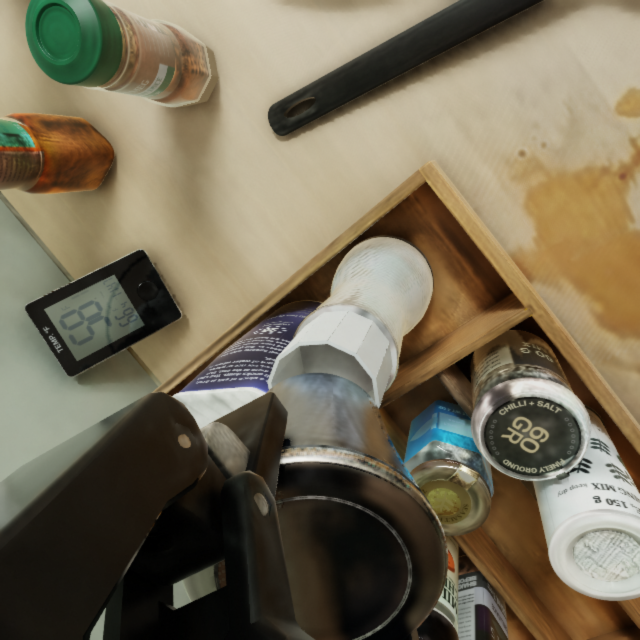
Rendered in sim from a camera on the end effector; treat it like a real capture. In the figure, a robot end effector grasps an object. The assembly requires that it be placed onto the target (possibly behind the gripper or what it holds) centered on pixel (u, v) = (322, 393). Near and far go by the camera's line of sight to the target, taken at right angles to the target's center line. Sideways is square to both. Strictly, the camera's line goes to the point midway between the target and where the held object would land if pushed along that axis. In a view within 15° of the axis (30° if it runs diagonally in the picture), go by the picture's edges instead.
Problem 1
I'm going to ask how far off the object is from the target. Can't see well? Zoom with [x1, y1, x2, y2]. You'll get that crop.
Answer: [130, 210, 470, 550]
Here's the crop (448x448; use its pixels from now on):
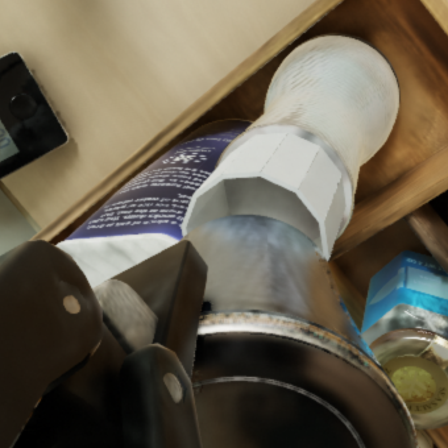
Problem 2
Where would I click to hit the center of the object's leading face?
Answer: [246, 293]
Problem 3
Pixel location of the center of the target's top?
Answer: [253, 242]
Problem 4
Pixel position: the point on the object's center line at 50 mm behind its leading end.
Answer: [242, 433]
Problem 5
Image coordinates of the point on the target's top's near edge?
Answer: [285, 181]
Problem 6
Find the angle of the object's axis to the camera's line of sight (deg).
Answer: 32°
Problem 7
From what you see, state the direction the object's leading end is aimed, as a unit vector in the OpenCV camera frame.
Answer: [0.01, -0.33, 0.94]
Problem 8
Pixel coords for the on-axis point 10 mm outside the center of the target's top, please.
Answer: [243, 259]
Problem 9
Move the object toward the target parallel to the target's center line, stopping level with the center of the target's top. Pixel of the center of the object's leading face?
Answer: [252, 281]
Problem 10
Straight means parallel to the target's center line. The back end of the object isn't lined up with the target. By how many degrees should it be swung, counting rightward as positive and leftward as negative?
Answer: -13°
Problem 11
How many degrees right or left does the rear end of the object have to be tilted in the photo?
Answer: 13° left.
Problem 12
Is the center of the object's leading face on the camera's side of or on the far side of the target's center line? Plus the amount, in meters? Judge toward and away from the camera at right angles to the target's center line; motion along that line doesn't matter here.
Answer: Far side, 0.011 m
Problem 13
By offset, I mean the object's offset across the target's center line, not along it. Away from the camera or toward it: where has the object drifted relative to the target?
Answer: Away from it
